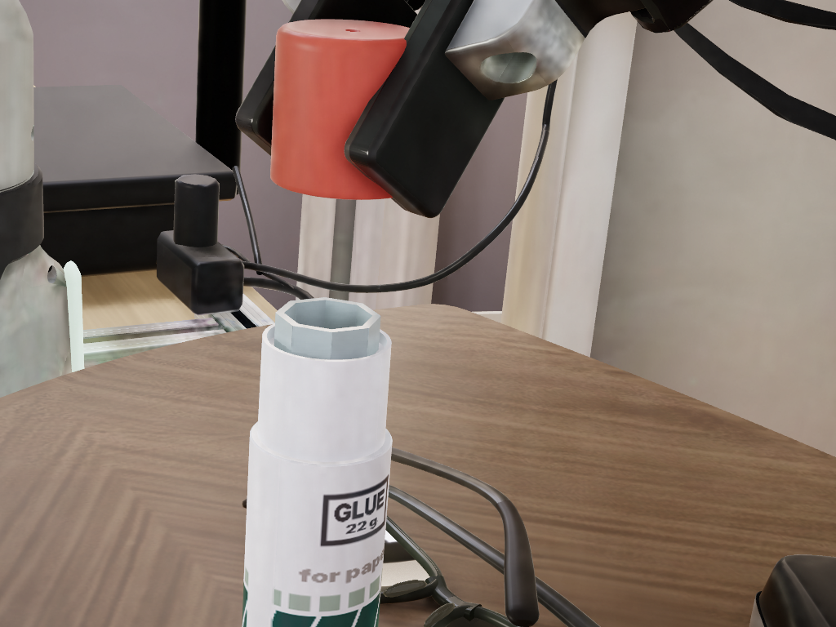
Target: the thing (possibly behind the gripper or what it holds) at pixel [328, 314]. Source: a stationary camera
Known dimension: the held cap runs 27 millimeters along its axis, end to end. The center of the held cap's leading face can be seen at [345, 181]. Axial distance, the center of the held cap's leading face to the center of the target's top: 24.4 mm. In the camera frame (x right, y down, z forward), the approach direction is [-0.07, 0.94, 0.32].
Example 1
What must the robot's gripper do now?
It's lined up and straight, so guide it straight on.
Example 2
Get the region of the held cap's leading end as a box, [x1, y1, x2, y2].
[270, 163, 420, 200]
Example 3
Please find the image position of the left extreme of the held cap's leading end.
[270, 177]
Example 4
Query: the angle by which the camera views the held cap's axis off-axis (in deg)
76
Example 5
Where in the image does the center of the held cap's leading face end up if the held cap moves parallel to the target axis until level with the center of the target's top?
[337, 312]
